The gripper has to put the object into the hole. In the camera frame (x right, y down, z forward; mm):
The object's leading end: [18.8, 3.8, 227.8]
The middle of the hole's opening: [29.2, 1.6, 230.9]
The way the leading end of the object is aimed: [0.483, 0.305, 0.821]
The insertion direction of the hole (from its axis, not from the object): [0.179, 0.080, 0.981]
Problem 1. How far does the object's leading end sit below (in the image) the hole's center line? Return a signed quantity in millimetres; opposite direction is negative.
+2

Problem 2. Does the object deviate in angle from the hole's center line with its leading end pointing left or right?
right

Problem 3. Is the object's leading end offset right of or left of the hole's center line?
left

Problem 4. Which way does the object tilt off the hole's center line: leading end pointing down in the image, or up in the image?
down
